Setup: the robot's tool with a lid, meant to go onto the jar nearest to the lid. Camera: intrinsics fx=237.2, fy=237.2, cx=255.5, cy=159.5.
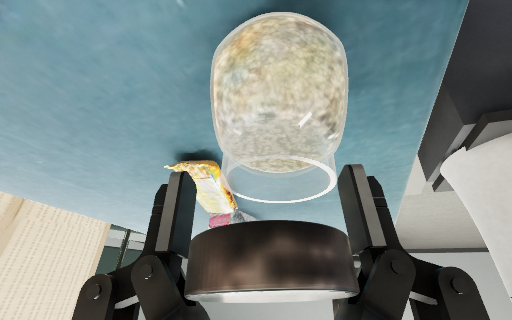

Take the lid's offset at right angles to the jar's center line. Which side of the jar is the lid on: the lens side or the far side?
the lens side
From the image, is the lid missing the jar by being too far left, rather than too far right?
Yes
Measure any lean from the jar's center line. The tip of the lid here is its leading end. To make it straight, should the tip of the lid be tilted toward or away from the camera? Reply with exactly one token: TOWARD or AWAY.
TOWARD
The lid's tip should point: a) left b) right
b
